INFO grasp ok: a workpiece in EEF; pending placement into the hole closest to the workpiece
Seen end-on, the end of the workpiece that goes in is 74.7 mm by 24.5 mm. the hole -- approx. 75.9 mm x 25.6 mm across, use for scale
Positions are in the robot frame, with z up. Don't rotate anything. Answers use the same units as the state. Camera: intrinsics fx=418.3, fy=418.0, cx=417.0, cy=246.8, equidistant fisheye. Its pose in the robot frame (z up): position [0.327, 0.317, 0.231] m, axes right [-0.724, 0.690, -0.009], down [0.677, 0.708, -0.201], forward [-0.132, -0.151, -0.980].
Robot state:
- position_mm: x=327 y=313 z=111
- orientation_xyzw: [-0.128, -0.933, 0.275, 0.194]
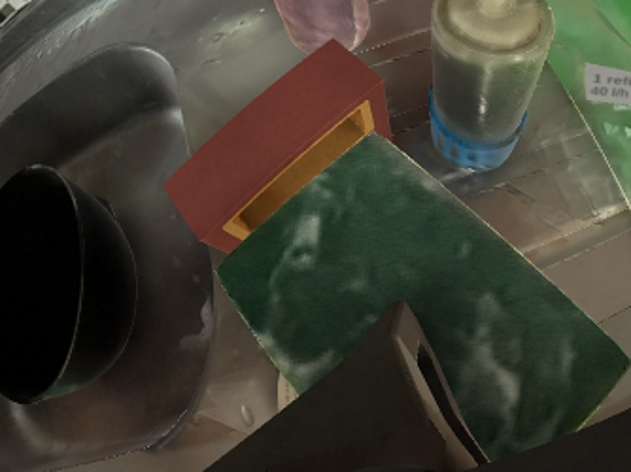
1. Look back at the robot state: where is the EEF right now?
x=327 y=313 z=111
